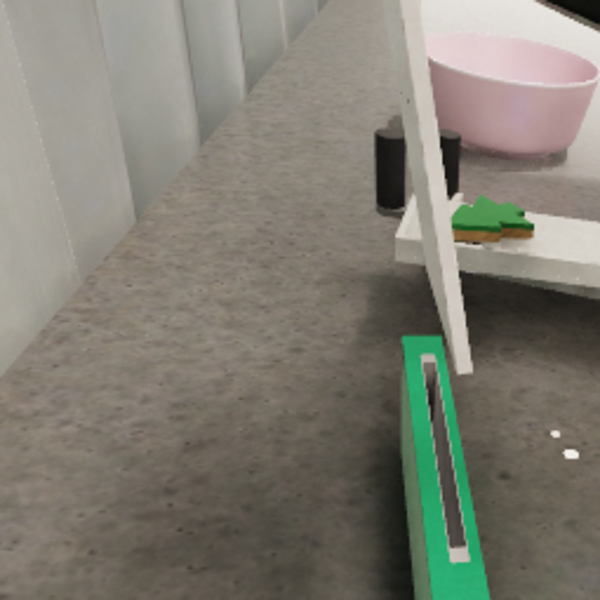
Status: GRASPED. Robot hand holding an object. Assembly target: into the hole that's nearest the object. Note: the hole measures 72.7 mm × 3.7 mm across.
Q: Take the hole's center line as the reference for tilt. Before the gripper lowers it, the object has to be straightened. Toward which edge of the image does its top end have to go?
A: Right
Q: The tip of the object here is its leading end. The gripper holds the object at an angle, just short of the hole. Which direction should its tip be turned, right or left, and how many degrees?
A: Left, 11 degrees
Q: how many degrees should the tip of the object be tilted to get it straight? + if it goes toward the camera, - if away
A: -11°
